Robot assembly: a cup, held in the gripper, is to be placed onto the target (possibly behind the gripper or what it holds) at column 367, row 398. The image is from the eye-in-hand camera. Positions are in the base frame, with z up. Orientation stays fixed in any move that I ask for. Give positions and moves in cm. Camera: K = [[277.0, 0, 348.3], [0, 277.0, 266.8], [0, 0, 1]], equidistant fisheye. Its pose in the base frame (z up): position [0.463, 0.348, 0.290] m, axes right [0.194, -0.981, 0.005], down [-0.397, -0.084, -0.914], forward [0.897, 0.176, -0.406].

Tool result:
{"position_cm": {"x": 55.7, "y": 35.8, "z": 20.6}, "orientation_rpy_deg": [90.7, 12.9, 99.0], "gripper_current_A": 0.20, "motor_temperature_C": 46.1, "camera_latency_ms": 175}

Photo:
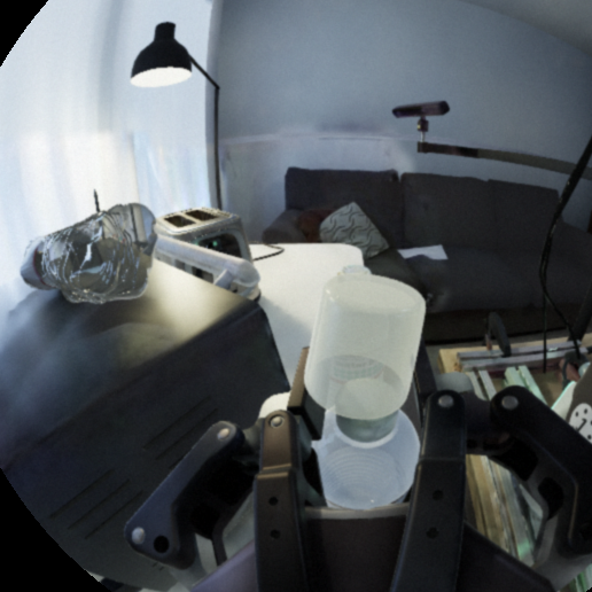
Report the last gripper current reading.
0.20 A
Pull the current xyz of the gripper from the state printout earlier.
{"x": 55.7, "y": 35.8, "z": 20.6}
